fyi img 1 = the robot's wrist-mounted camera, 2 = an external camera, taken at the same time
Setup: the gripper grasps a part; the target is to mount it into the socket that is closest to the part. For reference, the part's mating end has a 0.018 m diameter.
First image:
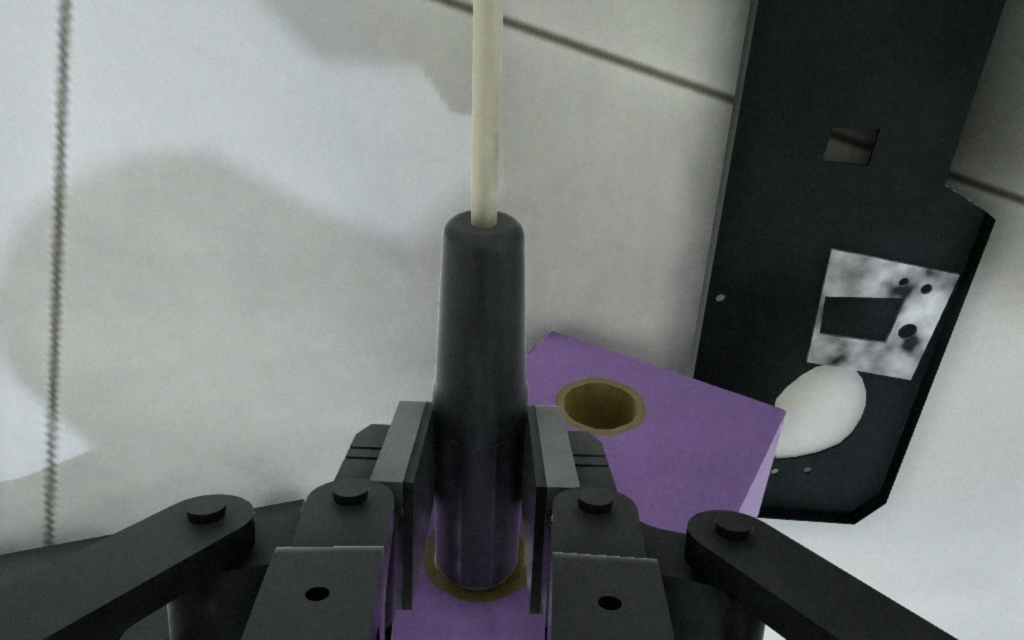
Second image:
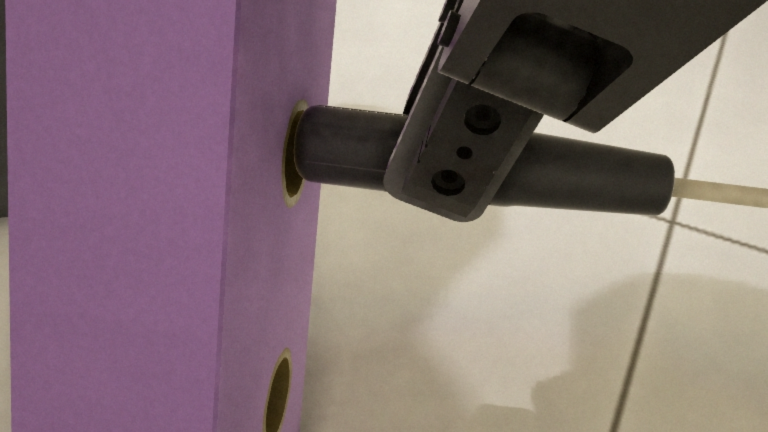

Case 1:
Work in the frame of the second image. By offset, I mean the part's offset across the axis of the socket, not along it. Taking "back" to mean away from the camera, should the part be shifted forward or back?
back

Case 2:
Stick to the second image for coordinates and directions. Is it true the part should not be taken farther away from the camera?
No

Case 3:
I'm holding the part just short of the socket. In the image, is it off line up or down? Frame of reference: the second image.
up

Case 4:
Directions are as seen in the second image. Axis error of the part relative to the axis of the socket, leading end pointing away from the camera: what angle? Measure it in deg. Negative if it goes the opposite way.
0.5

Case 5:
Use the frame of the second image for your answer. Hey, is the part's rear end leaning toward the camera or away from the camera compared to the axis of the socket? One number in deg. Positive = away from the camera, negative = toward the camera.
-0.5
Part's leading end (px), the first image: (476, 563)
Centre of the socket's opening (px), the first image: (480, 554)
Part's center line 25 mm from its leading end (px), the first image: (478, 479)
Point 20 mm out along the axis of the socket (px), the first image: (481, 488)
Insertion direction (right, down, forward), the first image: [-0.03, 0.84, 0.54]
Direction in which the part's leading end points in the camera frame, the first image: [-0.04, 0.84, 0.54]
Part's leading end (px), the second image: (300, 141)
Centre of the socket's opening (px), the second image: (297, 153)
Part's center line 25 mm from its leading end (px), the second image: (407, 154)
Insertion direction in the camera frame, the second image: [-0.99, -0.13, 0.11]
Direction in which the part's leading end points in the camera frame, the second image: [-0.98, -0.13, 0.12]
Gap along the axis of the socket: 1 mm
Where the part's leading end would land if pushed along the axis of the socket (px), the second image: (297, 141)
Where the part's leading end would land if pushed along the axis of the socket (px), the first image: (476, 565)
